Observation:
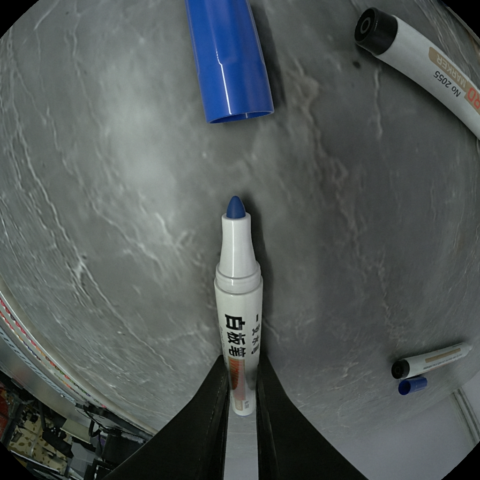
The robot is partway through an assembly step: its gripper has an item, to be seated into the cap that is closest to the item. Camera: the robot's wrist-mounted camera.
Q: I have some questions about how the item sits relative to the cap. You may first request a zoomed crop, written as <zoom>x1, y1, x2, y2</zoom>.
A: <zoom>90, 70, 320, 300</zoom>
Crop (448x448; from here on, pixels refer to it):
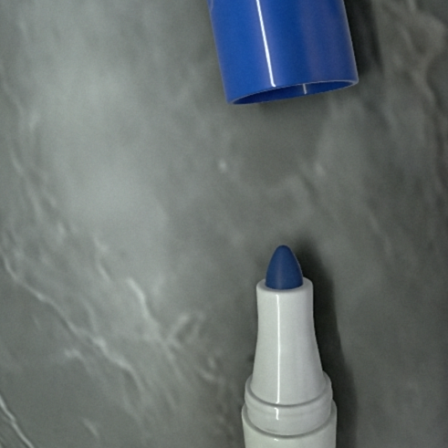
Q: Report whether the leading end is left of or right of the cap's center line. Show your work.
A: Leading end at (282, 244), cap at (292, 92)
Gap along the axis ≈ 17.3 mm
Pushed straight in, it lands at (255, 100)
Its miss has a component of 38.1 px left
Scale that way ≈ 9.28 px/mm
Offset = 38.1 / 9.28 = 4.1 mm
Answer: Left
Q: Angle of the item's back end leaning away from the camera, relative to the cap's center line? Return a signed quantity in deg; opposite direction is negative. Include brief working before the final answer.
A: If it were straight, the item would be seen about 105° from end-on
It's seen about 104° from end-on
Its back end leans 105 - 104 = 1° toward the camera, so its leading end points away from the camera
Answer: -1
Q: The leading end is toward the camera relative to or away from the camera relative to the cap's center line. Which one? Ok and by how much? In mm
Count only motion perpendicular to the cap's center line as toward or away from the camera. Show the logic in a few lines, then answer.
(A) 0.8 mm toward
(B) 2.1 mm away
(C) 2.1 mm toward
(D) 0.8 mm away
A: Leading end at (282, 244), cap at (292, 92)
Gap along the axis ≈ 17.3 mm
Pushed straight in, it lands at (255, 100)
Its miss has a component of 1.8 px away from the camera
Scale that way ≈ 0.85 px/mm
Offset = 1.8 / 0.85 = 2.1 mm
Answer: B
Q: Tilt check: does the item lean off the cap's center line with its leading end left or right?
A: Right
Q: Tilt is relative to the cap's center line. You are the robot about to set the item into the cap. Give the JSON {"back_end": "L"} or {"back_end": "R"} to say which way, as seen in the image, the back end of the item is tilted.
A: {"back_end": "L"}
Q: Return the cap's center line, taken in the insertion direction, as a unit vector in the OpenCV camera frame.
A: [-0.17, -0.88, -0.44]
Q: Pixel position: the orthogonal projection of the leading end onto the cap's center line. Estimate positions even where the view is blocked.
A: (318, 243)
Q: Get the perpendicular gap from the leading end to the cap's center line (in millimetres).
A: 4.6 mm
